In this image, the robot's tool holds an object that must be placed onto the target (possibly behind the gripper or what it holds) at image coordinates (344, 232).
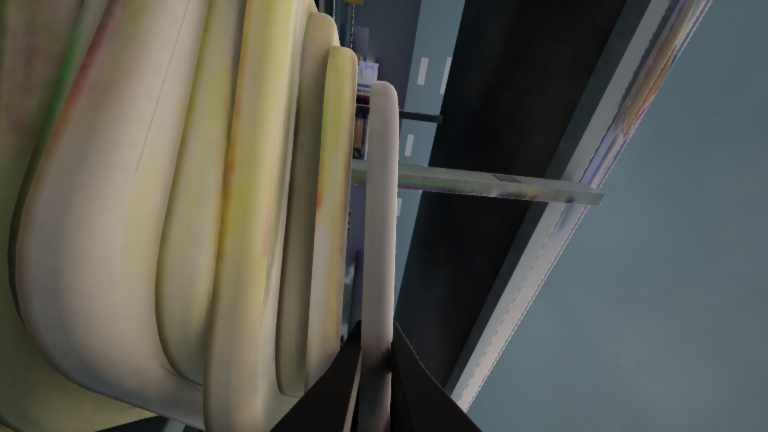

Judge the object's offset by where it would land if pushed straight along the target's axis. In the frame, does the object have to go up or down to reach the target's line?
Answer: It has to go up in the frame.

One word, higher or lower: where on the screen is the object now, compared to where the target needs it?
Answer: lower

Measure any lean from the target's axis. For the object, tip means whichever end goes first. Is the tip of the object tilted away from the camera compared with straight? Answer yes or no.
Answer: yes
